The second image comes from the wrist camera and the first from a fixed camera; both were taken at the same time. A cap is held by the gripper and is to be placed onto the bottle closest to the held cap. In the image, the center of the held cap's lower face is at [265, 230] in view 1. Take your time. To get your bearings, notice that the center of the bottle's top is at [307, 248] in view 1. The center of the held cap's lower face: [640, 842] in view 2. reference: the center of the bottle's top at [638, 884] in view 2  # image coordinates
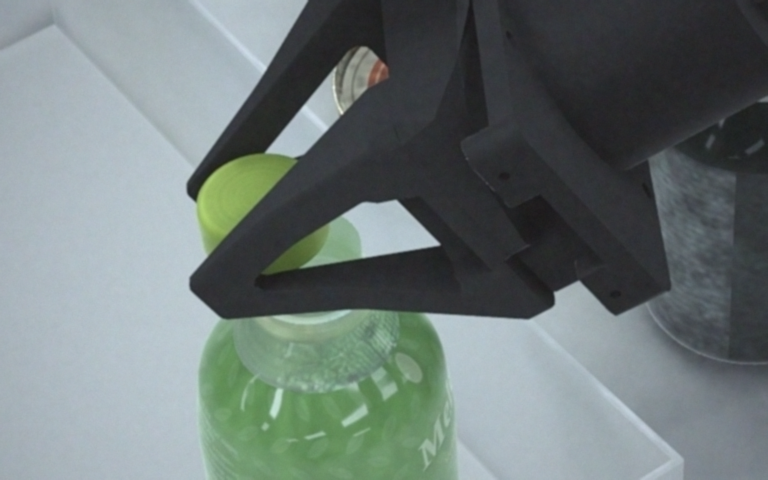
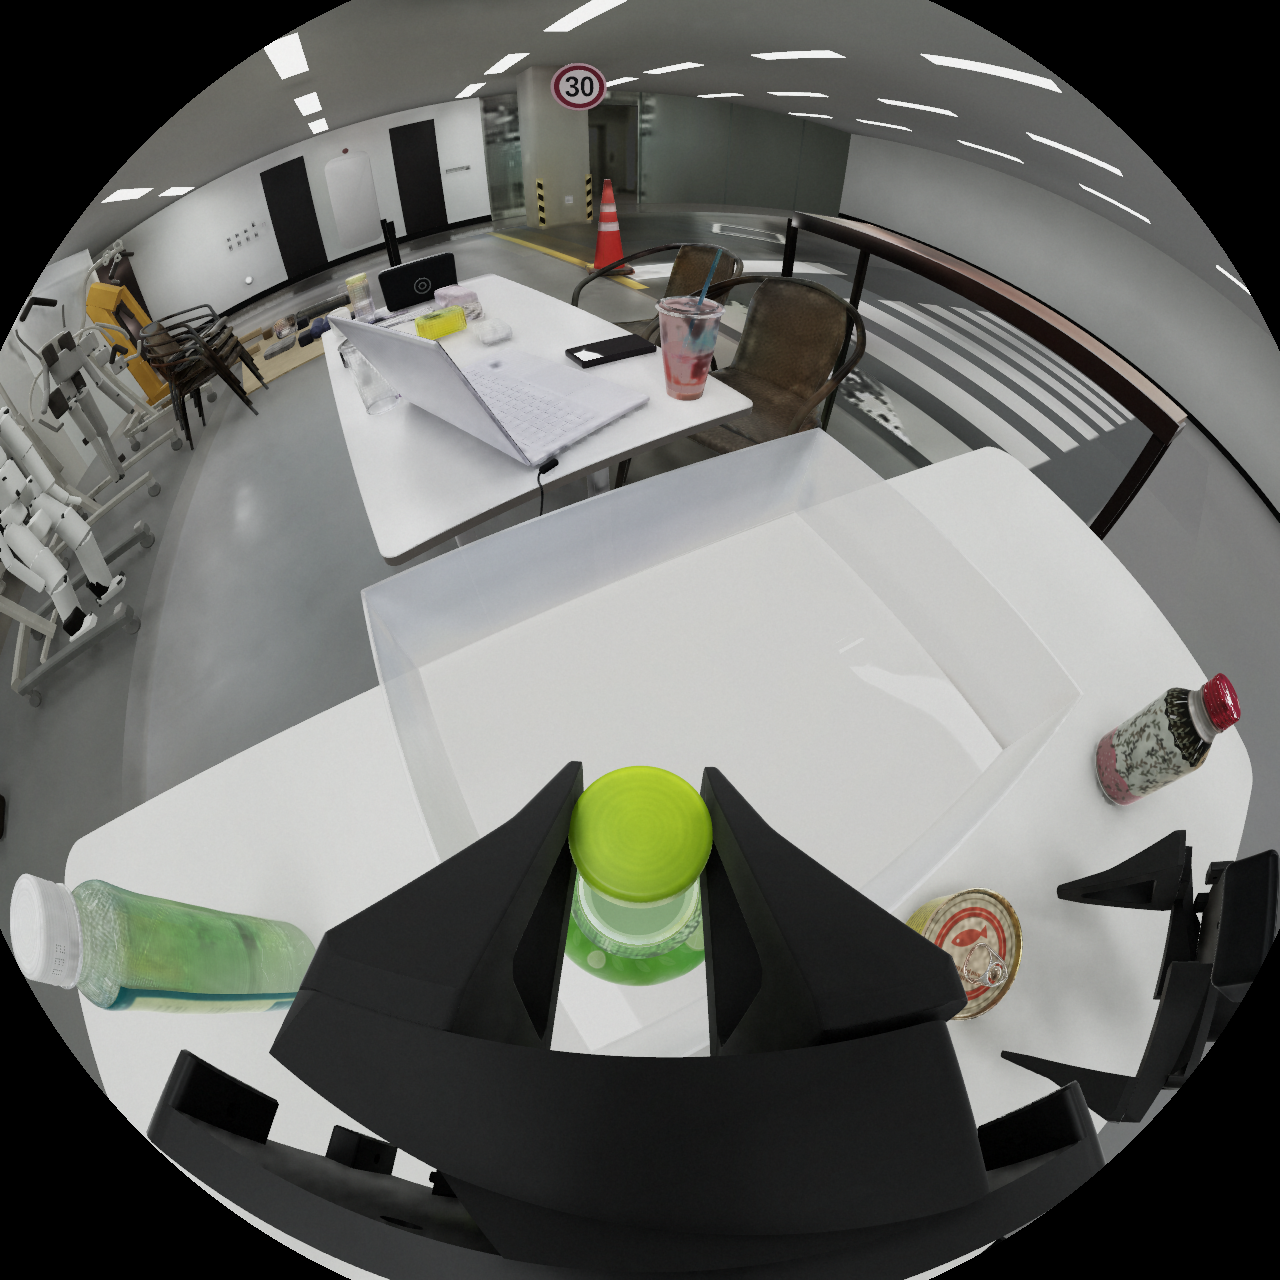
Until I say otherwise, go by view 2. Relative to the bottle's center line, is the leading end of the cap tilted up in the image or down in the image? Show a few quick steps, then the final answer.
Leading end at [640, 842]
10 mm back along its center line: [640, 832]
If it were straight, that would be at [640, 834]
The difference has a component of 2.7 px up in the image
At about 4.73 px/mm, that's 2.7 / 4.73 = 0.6 mm
Its tail end leans asin(0.6 / 10) = 3° that way, so its leading end points down in the image
Answer: Down

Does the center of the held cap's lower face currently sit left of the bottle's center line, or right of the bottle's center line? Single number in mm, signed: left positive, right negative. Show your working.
Leading end at [640, 842], bottle at [638, 884]
Gap along the axis ≈ 7.1 mm
Pushed straight on, it lands at [640, 847]
Its miss has a component of 1.4 px right
Scale that way ≈ 4.29 px/mm
Offset = 1.4 / 4.29 = 0.3 mm
Answer: -0.3

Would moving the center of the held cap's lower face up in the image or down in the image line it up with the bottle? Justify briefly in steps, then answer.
Leading end at [640, 842], bottle at [638, 884]
Gap along the axis ≈ 7.1 mm
Pushed straight on, it lands at [640, 847]
Its miss has a component of 37.6 px up in the image
Scale that way ≈ 4.11 px/mm
Offset = 37.6 / 4.11 = 9.1 mm
Answer: Down
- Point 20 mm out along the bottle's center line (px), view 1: [300, 188]
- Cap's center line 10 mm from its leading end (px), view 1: [259, 201]
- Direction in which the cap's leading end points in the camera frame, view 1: [0.12, 0.68, 0.73]
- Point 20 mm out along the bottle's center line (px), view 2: [638, 877]
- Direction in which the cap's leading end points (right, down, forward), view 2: [-0.01, 0.59, 0.81]
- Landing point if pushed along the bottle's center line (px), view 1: [268, 251]
